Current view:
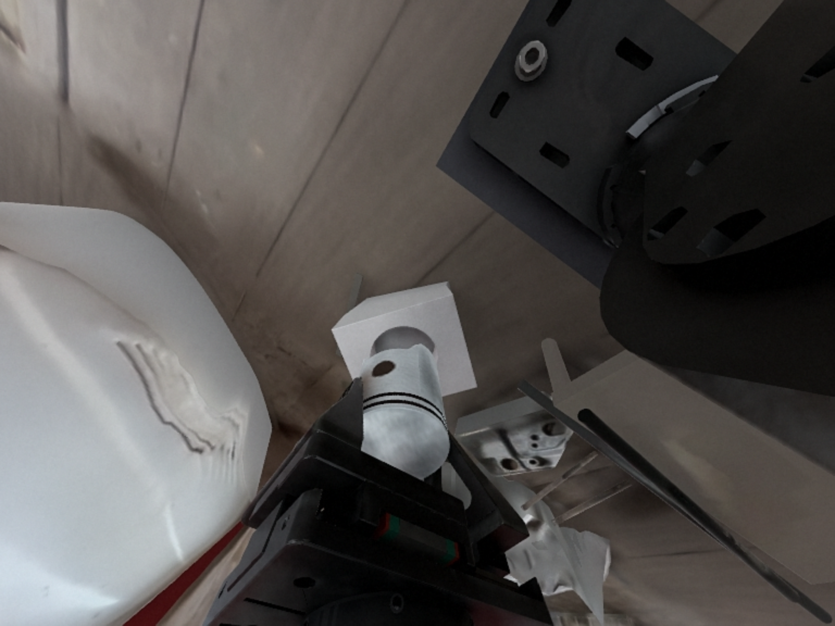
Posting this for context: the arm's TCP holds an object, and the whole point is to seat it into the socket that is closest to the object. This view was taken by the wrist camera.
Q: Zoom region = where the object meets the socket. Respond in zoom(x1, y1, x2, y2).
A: zoom(280, 270, 530, 520)
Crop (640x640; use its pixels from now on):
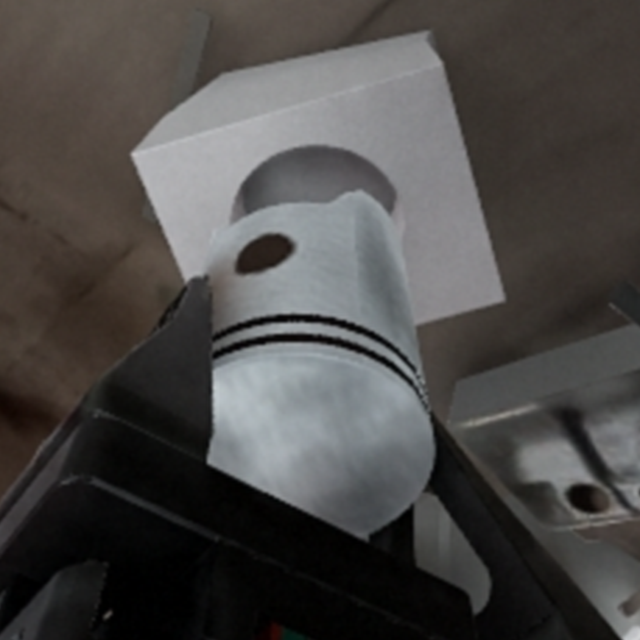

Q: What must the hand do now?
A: Tilt the object's tail end 7.5° toward the viewer, pivoting on its leading end. Move the object 3.1 mm to the right and 6.7 mm away from the viewer. Then push it straight in.

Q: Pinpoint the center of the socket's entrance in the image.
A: x=317, y=226

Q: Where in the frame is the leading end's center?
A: x=306, y=258

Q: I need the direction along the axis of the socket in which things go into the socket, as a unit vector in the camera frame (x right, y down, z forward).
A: [-0.03, -0.28, 0.96]

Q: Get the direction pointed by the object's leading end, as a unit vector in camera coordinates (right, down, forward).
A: [-0.03, -0.41, 0.91]

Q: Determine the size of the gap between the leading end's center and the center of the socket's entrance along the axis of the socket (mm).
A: 37.3 mm

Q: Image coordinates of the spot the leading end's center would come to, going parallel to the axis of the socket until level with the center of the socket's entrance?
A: x=310, y=210

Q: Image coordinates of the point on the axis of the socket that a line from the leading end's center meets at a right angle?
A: x=314, y=277
